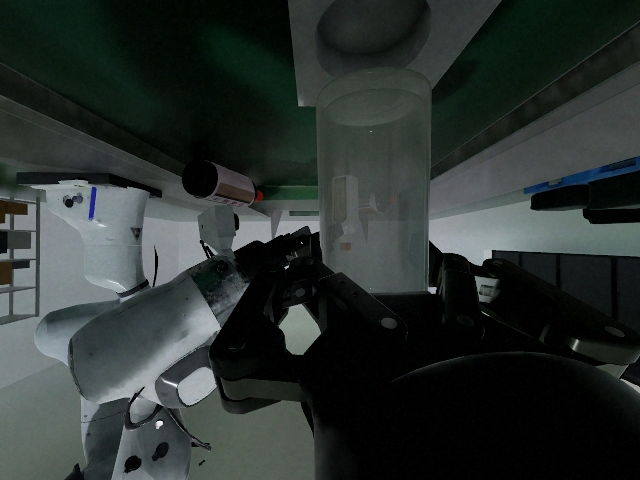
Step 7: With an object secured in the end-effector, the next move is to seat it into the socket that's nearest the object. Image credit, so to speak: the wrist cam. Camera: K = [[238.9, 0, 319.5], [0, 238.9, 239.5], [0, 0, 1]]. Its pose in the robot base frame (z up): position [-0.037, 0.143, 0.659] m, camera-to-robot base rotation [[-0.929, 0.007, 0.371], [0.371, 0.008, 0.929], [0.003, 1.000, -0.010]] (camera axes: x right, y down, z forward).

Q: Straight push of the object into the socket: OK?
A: Not yet. Swing the object's rear end 7° toward the camera, pivoting on its leading end. Move the object 0.5 mm toward the camera. Then guide it straight in.
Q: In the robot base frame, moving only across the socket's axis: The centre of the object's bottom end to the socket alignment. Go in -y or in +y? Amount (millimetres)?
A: -y, 0.5 mm
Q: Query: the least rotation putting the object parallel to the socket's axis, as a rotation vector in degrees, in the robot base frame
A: [7, -1, 0]
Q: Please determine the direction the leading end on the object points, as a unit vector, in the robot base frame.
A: [-0.02, -0.12, -0.99]
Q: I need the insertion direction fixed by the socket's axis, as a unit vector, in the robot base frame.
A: [0.00, 0.00, -1.00]
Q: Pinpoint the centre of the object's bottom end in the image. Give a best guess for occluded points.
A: (370, 97)
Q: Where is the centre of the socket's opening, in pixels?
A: (369, 44)
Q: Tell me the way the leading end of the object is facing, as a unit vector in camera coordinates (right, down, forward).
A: [-0.03, -0.99, -0.11]
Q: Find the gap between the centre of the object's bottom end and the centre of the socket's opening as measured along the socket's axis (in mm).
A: 31.6 mm
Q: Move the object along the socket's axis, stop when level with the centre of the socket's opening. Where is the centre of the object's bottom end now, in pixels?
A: (369, 44)
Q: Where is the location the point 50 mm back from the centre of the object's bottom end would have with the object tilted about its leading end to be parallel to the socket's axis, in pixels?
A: (370, 180)
